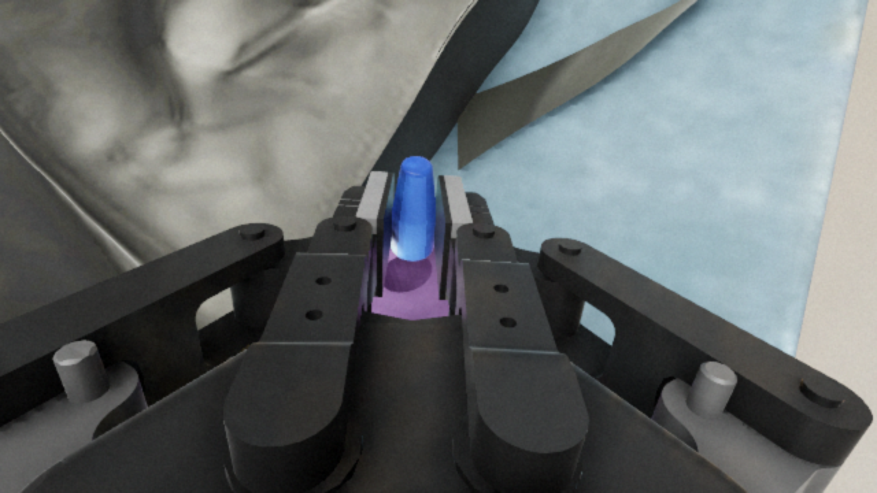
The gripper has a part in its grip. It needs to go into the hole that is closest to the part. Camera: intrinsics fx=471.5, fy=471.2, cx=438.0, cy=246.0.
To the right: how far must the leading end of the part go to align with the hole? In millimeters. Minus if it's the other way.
-4.8

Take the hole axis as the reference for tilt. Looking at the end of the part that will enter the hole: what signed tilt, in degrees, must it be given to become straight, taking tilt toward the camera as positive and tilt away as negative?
10°

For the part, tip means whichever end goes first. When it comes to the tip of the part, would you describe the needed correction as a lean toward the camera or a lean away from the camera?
Toward

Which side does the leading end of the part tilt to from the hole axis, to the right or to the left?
Left

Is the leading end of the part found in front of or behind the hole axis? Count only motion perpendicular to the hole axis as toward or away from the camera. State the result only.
In front

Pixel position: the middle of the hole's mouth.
(405, 272)

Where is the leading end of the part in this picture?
(412, 245)

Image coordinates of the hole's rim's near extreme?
(411, 290)

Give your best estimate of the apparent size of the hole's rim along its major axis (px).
54

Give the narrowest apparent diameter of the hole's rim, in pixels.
36

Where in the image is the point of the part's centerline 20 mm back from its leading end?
(414, 200)

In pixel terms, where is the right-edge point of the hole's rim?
(431, 264)

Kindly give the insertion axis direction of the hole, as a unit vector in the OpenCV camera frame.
[0.18, 0.73, 0.66]

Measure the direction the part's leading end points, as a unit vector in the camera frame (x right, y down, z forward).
[-0.08, 0.67, 0.74]

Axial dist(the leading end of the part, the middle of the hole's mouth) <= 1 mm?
No

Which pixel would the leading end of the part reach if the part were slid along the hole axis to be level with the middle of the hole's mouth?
(420, 271)
